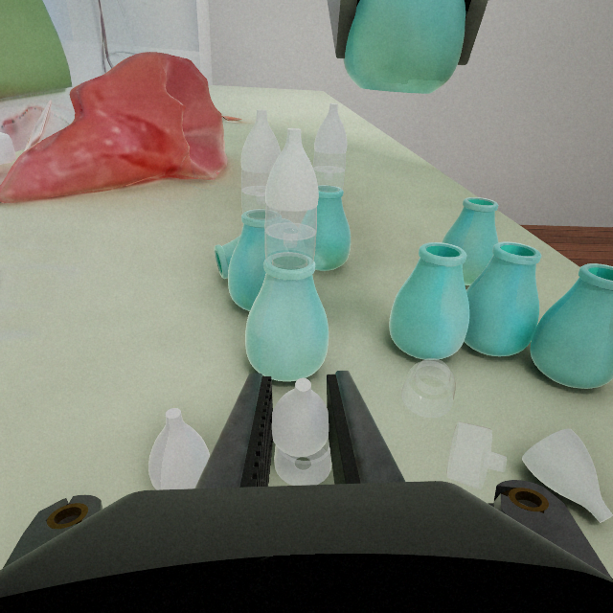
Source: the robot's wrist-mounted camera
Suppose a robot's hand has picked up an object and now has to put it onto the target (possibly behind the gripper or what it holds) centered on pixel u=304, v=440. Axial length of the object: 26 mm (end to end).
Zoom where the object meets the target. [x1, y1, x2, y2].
[220, 330, 380, 490]
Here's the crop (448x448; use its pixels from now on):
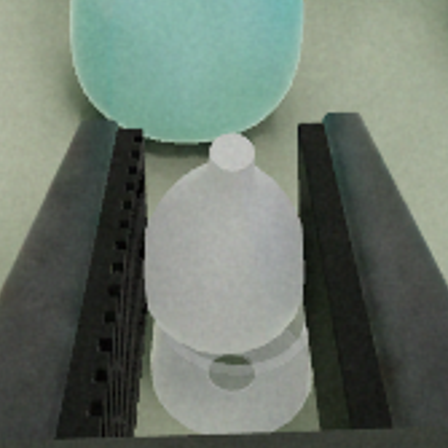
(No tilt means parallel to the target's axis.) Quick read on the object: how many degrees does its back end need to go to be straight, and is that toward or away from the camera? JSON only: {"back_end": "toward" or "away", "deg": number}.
{"back_end": "away", "deg": 16}
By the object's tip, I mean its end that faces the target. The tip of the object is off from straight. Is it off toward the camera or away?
away
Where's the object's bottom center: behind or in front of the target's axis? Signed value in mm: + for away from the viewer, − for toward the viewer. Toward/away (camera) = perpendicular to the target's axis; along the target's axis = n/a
+0.4
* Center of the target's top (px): (235, 308)
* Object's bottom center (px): (223, 276)
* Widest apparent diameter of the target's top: 159 px
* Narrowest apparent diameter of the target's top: 121 px
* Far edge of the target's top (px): (239, 250)
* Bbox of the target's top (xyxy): [156, 251, 315, 372]
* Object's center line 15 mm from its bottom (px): (228, 208)
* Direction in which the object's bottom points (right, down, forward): [-0.05, 0.70, 0.71]
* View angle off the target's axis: 43 deg
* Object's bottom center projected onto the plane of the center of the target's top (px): (221, 305)
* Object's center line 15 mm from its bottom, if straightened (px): (228, 179)
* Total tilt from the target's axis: 16 deg
